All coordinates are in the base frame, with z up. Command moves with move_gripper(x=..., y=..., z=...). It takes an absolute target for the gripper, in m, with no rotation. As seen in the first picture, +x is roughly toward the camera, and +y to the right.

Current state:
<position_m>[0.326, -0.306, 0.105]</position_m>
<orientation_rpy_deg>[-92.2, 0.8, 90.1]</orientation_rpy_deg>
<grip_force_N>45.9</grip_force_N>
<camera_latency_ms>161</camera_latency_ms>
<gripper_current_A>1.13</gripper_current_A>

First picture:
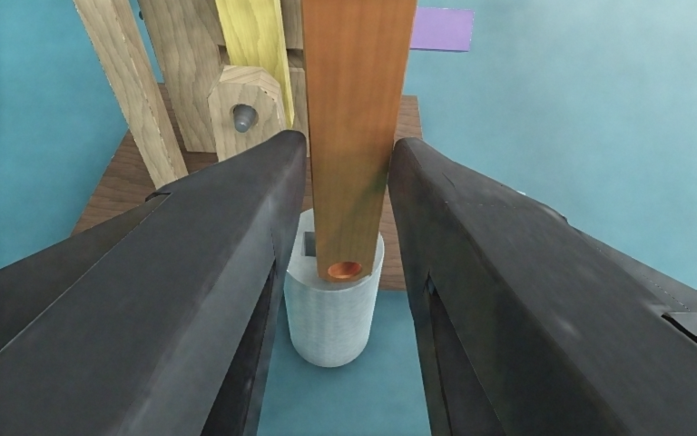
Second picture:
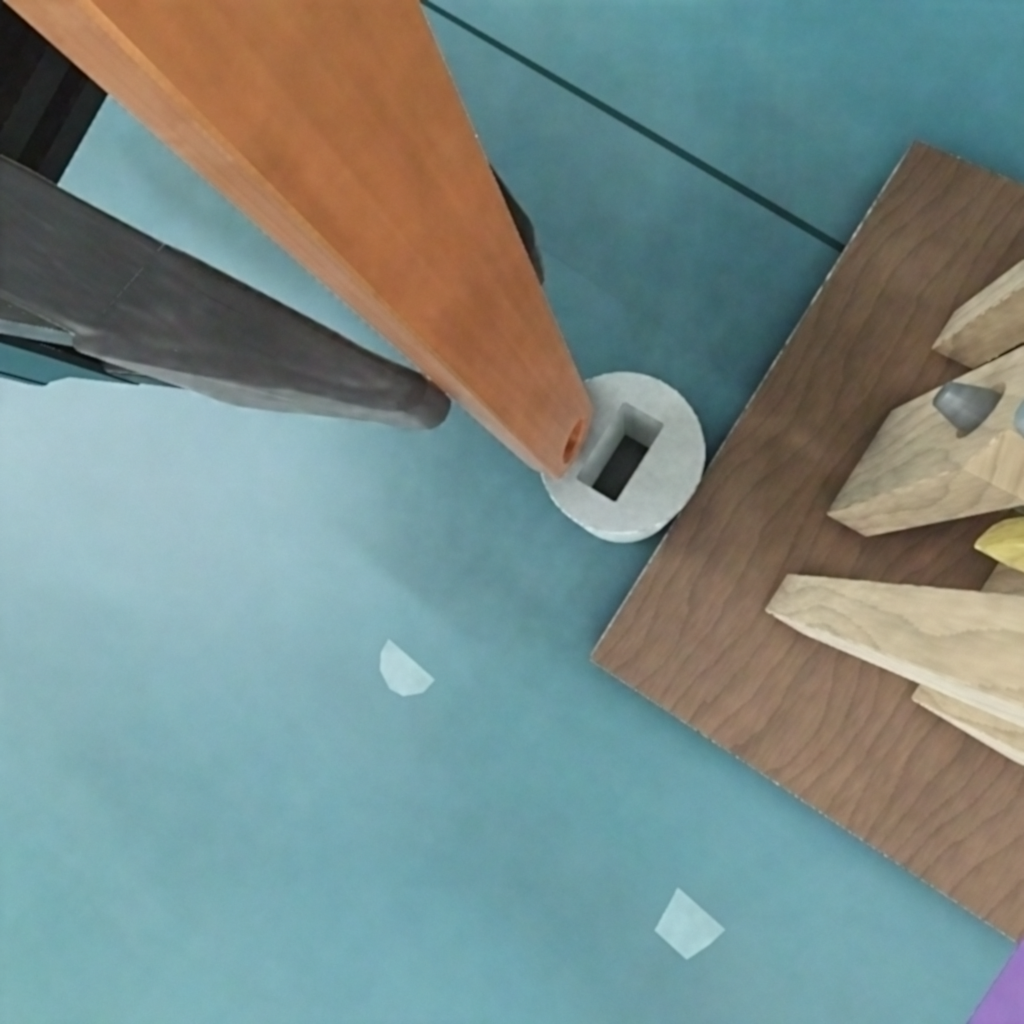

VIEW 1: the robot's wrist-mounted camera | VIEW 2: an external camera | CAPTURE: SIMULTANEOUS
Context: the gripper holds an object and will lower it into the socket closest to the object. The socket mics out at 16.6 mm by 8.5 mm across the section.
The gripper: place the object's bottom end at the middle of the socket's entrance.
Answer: move_gripper(x=0.317, y=-0.310, z=0.105)
